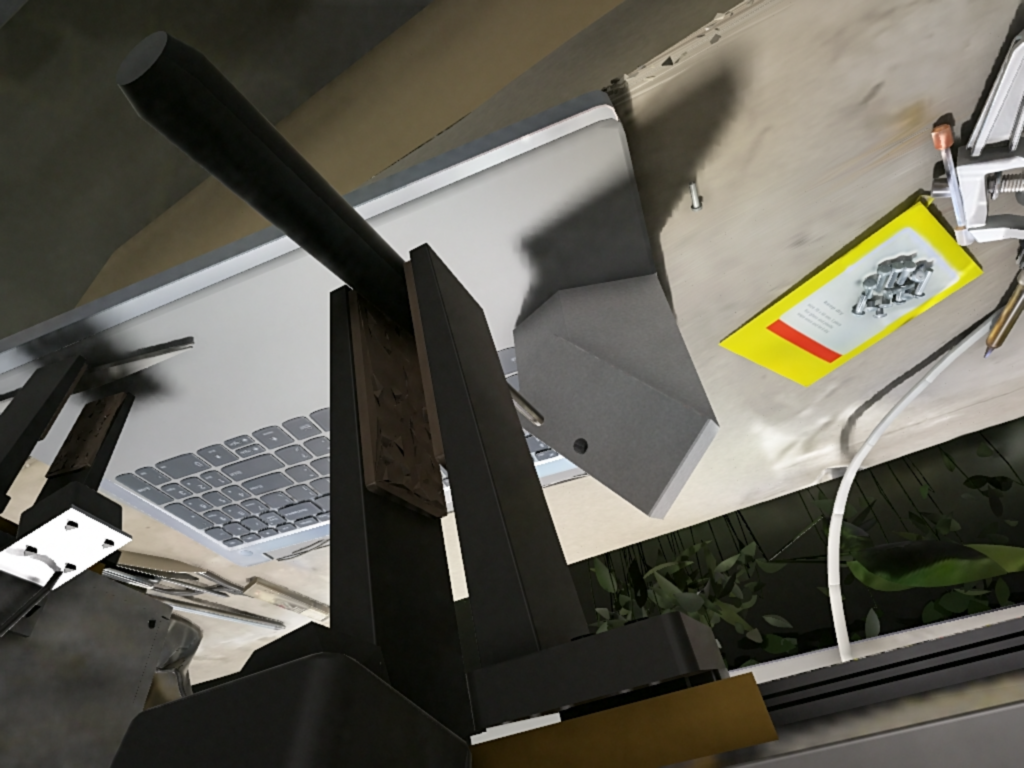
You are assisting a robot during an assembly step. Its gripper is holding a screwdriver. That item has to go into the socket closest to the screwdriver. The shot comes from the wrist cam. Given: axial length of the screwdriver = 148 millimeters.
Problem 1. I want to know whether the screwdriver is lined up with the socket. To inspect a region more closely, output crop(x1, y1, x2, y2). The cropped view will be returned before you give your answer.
crop(460, 360, 590, 490)
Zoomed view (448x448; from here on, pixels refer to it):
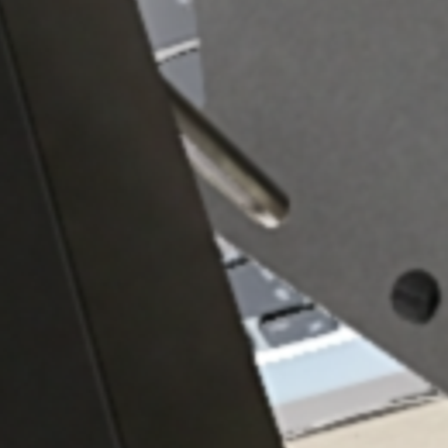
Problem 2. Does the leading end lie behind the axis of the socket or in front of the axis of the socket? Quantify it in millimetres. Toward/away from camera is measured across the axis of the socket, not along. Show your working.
Leading end at (287, 221), socket at (416, 297)
Gap along the axis ≈ 21.1 mm
Pushed straight in, it lands at (373, 257)
Its miss has a component of 54.5 px away from the viewer
Scale that way ≈ 8.34 px/mm
Offset = 54.5 / 8.34 = 6.5 mm
Answer: behind, 6.5 mm
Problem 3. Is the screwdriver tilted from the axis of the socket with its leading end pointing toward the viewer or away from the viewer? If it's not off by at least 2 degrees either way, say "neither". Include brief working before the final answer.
Leading end at (287, 221)
20 mm back along its center line: (211, 152)
If it were straight, that would be at (189, 180)
The difference has a component of 8.3 px toward the viewer
At about 9.17 px/mm, that's 8.3 / 9.17 = 0.9 mm
Its tail end leans asin(0.9 / 20) = 3° that way, so its leading end points away from the viewer
Answer: away
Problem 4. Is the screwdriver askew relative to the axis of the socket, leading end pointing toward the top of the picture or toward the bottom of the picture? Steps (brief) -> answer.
Leading end at (287, 221)
20 mm back along its center line: (211, 152)
If it were straight, that would be at (189, 180)
The difference has a component of 34.1 px toward the top of the picture
At about 10.82 px/mm, that's 34.1 / 10.82 = 3.2 mm
Its tail end leans asin(3.2 / 20) = 9° that way, so its leading end points toward the bottom of the picture
Answer: down
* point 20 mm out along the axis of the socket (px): (336, 266)
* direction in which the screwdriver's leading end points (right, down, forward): [0.39, 0.38, 0.84]
